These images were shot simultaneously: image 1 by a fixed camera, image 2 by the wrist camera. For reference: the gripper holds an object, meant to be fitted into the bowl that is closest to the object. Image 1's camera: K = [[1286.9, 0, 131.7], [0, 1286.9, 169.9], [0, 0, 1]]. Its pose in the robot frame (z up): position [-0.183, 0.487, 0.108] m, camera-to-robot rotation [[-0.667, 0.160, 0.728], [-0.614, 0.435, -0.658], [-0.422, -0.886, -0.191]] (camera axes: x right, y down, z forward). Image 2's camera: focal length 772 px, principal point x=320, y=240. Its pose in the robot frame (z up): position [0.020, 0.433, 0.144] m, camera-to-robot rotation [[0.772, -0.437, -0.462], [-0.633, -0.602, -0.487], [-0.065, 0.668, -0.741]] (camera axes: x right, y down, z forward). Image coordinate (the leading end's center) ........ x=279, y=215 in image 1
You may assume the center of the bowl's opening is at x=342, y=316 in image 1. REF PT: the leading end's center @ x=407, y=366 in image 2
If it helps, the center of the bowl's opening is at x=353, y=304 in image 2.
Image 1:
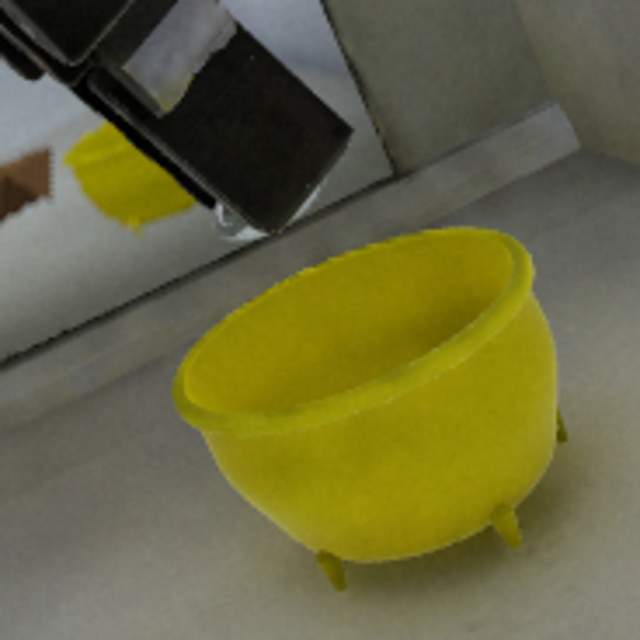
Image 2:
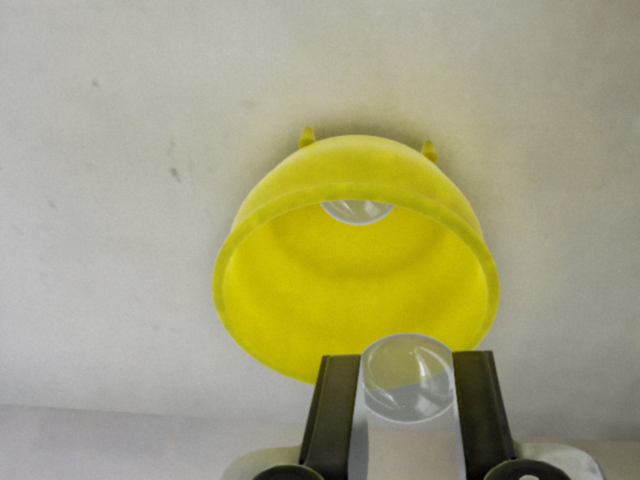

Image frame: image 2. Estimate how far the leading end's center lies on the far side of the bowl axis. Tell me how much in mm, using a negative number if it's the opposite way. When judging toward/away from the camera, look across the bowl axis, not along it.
-0.5

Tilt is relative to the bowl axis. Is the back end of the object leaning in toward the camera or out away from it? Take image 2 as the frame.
toward

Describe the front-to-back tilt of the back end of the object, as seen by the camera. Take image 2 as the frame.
Leaning toward the camera

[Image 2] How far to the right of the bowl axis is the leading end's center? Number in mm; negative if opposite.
10.7

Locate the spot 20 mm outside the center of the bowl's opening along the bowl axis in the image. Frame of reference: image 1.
x=291, y=203

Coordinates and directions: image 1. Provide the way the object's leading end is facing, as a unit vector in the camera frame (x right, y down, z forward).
[0.54, 0.81, 0.21]

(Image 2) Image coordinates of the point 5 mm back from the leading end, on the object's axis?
x=407, y=385

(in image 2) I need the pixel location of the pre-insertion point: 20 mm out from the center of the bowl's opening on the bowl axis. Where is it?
x=349, y=382

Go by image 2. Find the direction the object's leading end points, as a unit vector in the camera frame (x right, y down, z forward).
[0.08, -0.56, 0.83]

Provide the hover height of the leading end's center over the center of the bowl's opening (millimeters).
16.3 mm

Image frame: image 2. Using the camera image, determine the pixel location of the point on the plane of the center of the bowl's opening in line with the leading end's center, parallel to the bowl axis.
x=405, y=303

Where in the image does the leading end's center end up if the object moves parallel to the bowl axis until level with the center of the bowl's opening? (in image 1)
x=318, y=301
